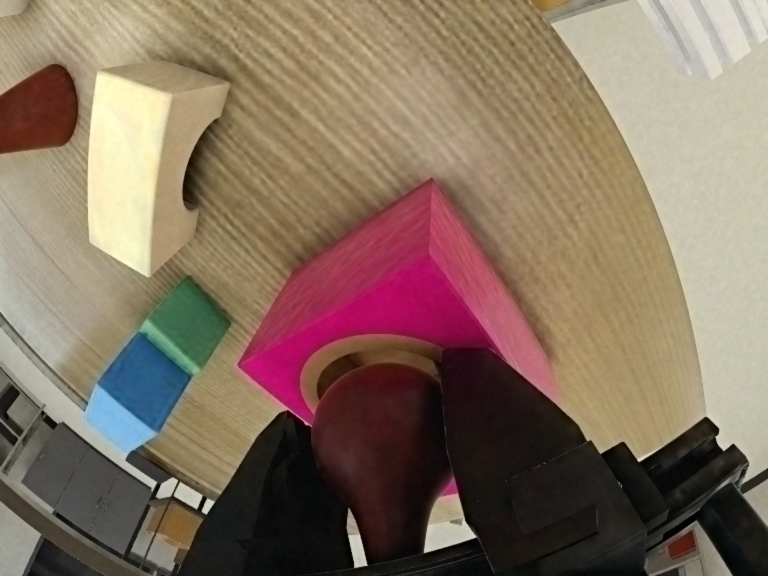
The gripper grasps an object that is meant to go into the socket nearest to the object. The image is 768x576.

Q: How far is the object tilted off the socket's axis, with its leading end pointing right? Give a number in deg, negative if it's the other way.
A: -8
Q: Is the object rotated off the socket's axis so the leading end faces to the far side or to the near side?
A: far side
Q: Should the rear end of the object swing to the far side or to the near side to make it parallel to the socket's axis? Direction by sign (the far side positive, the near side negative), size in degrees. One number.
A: 12
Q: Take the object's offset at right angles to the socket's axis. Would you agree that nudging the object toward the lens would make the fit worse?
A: Yes
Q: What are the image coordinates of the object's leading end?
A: (386, 408)
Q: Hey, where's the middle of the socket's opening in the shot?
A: (390, 403)
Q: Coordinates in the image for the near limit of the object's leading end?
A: (392, 358)
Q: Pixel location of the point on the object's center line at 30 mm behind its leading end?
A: (392, 520)
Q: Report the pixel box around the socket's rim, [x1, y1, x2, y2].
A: [316, 349, 467, 441]
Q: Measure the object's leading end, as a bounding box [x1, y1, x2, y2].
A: [323, 358, 448, 448]
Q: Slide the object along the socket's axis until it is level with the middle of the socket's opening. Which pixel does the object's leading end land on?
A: (388, 395)
